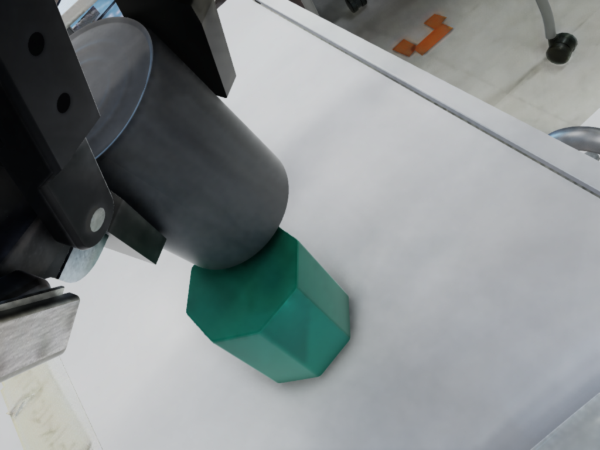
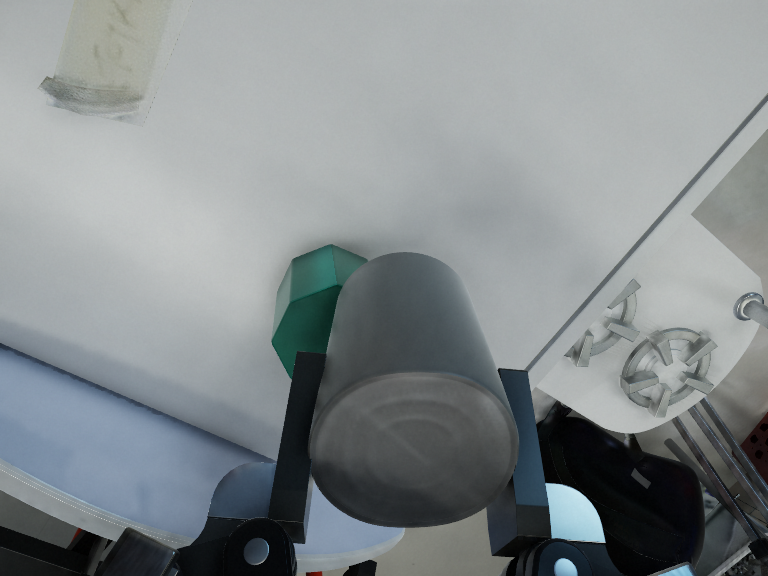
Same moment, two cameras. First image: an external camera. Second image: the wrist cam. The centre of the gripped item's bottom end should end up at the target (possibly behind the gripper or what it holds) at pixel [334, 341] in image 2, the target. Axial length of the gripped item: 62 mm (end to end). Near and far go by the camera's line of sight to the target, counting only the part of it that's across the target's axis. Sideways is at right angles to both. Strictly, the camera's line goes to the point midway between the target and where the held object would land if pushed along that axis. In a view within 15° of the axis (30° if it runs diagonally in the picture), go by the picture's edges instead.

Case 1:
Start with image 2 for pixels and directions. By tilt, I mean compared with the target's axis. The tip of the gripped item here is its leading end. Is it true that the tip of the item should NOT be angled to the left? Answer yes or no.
no
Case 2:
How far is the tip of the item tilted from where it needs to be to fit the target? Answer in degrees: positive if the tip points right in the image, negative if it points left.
+8.7°
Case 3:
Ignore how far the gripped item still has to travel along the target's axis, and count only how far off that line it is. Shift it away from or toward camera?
Away
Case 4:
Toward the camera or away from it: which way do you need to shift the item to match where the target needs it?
Away
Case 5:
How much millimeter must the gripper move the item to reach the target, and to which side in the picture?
23.6 mm to the left
